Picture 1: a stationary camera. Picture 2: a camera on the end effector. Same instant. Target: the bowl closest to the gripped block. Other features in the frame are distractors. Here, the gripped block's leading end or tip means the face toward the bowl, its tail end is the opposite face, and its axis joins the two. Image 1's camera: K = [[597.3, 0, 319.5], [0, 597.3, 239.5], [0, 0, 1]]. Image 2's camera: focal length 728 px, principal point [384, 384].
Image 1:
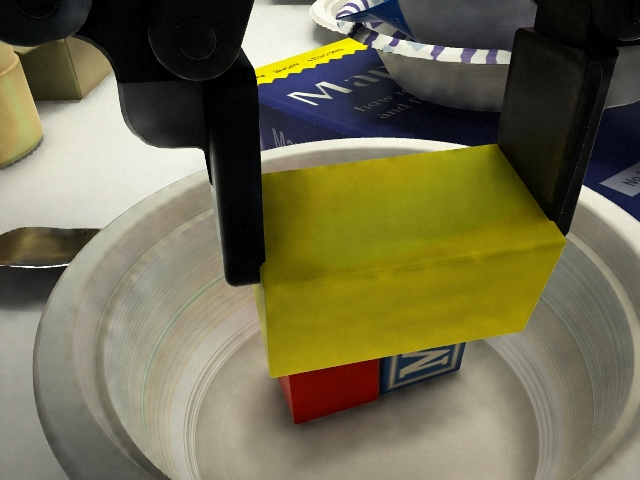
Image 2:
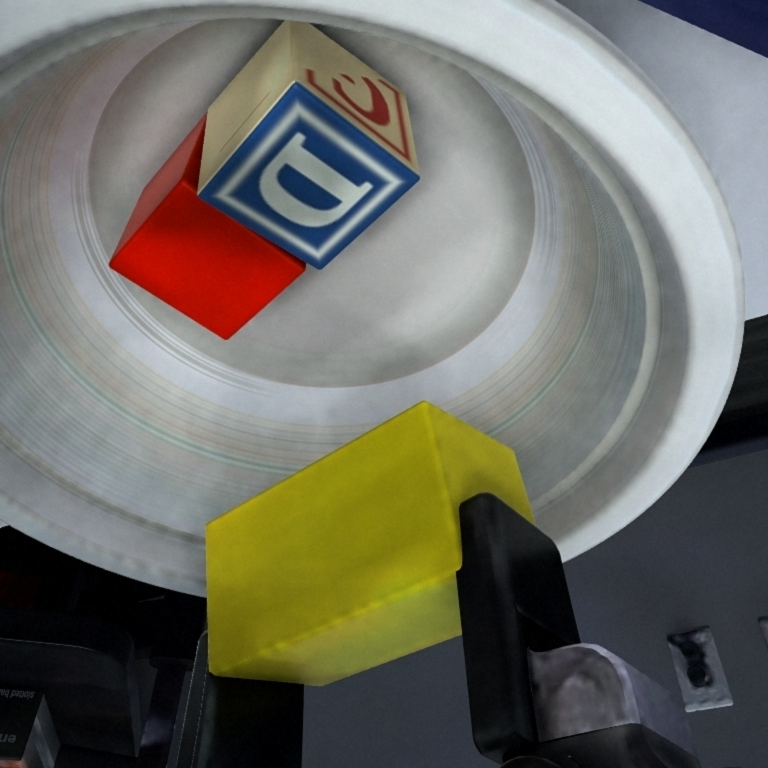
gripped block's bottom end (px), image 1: [381, 300]
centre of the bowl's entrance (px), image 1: [358, 270]
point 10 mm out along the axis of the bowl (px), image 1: [357, 237]
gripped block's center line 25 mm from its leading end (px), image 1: [395, 221]
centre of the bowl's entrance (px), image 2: [286, 410]
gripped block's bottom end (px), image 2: [356, 486]
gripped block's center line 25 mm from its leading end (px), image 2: [375, 616]
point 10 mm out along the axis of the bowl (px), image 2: [279, 454]
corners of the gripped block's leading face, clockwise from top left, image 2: [203, 523], [424, 396], [514, 448], [306, 550]
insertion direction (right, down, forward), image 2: [0.02, -0.72, 0.69]
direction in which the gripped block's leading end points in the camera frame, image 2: [-0.16, -0.82, 0.55]
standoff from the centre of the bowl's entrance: 5.9 mm
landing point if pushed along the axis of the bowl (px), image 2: [357, 461]
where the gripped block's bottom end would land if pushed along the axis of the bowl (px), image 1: [381, 320]
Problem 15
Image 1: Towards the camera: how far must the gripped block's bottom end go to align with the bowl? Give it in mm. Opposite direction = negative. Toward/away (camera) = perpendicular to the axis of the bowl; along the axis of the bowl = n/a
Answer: -18.7
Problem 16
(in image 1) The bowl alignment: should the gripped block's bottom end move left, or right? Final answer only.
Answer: left
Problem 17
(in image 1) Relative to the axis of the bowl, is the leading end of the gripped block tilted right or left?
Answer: left
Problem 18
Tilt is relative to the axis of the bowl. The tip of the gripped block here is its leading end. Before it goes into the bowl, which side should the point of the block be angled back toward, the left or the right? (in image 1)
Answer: It should be angled back toward the right.
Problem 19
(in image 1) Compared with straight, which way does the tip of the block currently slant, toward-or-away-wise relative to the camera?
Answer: Away from the camera
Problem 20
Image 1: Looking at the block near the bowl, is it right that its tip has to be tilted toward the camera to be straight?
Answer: Yes
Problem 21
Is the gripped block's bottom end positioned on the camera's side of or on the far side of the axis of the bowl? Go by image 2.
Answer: far side
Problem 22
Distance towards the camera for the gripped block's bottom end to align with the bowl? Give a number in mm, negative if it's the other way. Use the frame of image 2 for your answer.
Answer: +13.1
